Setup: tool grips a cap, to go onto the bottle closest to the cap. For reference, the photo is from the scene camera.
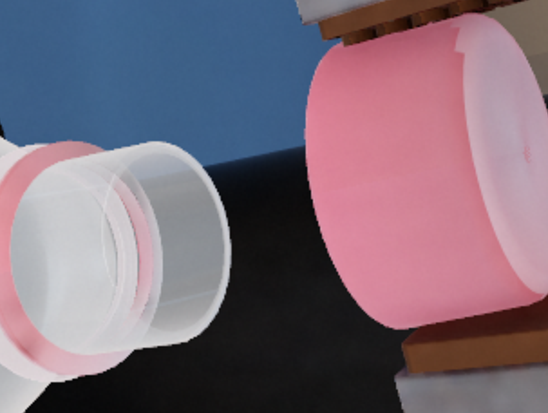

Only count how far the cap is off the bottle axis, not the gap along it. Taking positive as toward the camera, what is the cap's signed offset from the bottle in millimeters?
+3.7 mm
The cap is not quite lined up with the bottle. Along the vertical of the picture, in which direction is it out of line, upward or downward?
Upward
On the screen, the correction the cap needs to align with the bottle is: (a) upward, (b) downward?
(b) downward
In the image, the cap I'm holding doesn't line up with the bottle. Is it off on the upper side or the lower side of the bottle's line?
upper
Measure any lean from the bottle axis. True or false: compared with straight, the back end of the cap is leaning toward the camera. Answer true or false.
false
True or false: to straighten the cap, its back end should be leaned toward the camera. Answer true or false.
true
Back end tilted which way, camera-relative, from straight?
Away from the camera.
